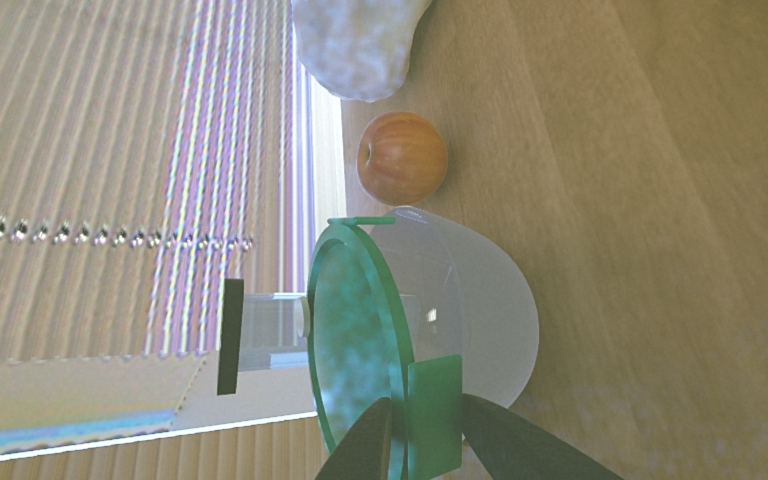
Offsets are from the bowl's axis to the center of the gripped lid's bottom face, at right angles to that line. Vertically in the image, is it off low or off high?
Low
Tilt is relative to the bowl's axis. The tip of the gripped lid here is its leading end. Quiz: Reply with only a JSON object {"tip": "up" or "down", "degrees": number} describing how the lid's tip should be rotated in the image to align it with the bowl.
{"tip": "down", "degrees": 6}
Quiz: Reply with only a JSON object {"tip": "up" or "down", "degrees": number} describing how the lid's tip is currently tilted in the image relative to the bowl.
{"tip": "up", "degrees": 6}
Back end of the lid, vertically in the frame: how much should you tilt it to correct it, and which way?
6°, up
